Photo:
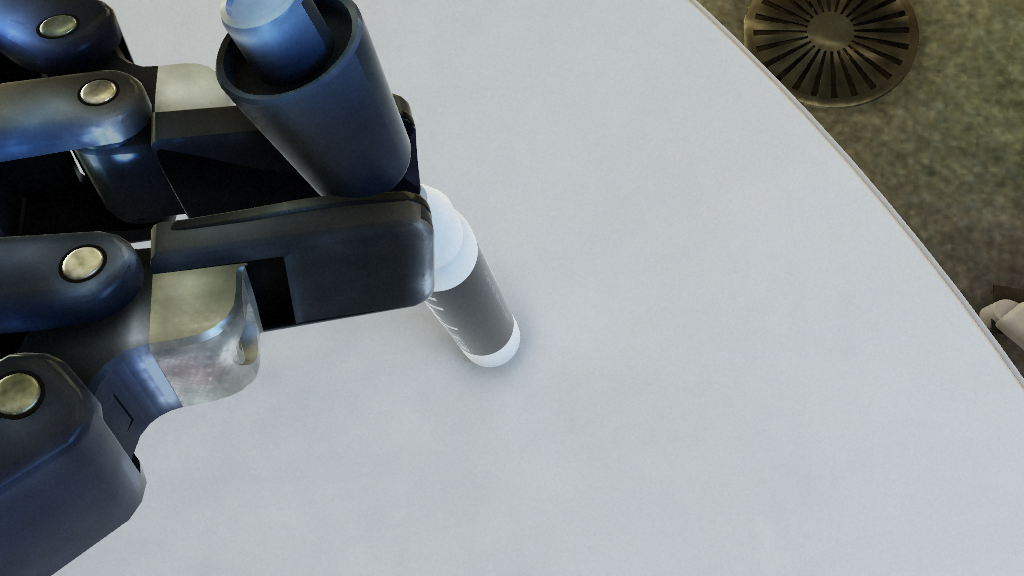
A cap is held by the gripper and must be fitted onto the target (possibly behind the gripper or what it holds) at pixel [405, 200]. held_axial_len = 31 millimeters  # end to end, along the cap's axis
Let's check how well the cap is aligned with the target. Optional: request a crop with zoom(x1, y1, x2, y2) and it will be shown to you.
zoom(220, 0, 610, 390)
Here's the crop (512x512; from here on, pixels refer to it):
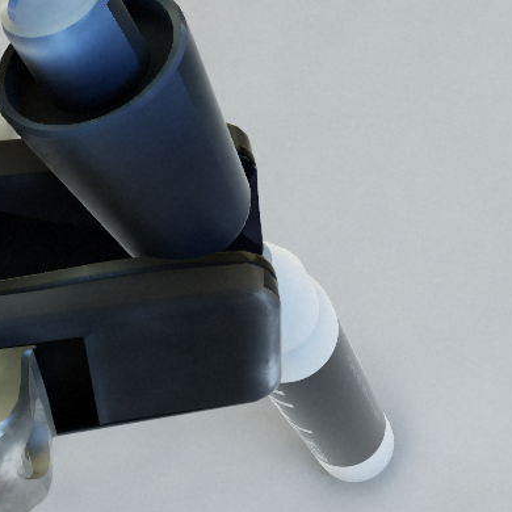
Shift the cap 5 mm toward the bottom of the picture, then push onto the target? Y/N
No. That move goes the wrong way. Tilt the cap's tail end 6° right and 13° toward the bottom of the picture, pivoting on its lower end. Shift the cap 5 mm toward the top of the picture. Then slide it straight on.
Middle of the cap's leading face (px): [186, 214]
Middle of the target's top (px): [243, 263]
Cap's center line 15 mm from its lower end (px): [128, 120]
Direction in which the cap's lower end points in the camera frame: [0.22, 0.48, 0.85]
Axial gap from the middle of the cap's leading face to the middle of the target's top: 26 mm
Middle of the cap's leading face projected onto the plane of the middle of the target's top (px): [244, 299]
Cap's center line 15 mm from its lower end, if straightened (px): [141, 147]
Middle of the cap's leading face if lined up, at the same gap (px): [186, 171]
